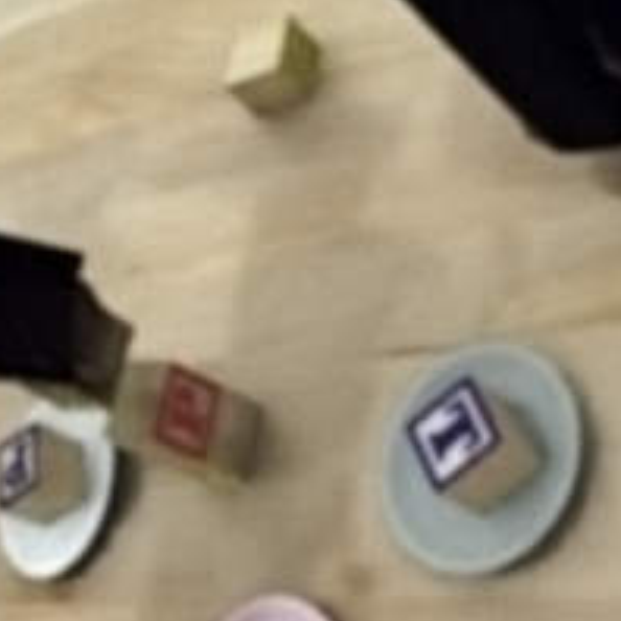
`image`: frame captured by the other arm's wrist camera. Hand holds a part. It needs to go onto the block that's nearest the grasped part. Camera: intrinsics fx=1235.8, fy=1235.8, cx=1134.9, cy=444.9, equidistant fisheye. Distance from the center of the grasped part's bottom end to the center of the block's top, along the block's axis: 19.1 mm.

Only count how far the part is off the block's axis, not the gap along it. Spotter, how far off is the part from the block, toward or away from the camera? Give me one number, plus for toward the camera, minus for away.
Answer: -3.2 mm
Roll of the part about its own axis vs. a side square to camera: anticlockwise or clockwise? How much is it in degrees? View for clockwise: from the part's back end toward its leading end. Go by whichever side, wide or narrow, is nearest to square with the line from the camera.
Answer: 18° anticlockwise
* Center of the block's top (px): (136, 398)
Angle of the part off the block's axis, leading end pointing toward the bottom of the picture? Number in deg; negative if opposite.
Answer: 3
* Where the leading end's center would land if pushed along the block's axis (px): (134, 388)
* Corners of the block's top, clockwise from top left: (119, 360), (172, 359), (154, 439), (101, 437)
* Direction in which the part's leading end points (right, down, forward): [0.04, 0.35, 0.94]
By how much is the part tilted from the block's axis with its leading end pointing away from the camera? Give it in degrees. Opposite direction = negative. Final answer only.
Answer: -3
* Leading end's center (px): (99, 370)
